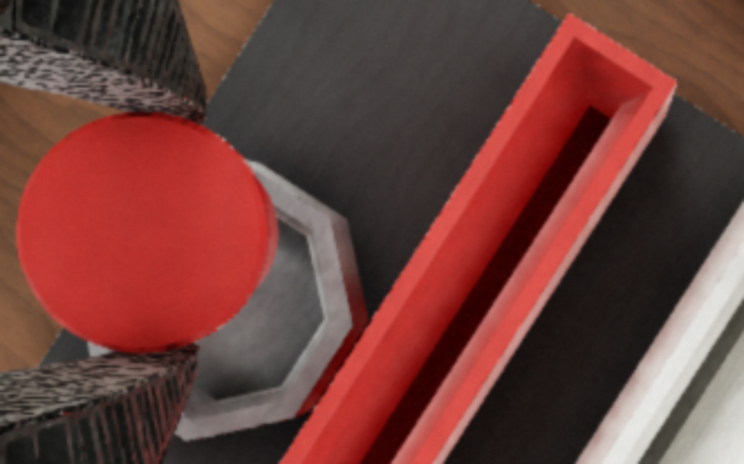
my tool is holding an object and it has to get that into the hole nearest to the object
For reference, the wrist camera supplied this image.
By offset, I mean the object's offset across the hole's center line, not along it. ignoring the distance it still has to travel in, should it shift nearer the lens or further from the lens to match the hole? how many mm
further from the lens, 1 mm

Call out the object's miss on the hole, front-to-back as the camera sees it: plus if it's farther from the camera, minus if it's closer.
-1 mm

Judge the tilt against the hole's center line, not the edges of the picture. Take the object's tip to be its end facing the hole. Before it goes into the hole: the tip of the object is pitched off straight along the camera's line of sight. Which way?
Away from the lens

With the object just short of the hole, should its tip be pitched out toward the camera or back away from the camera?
Out toward the camera

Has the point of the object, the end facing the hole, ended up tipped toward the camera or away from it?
Away from it

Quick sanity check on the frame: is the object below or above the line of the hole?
Above

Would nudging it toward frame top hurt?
Yes

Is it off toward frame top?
Yes
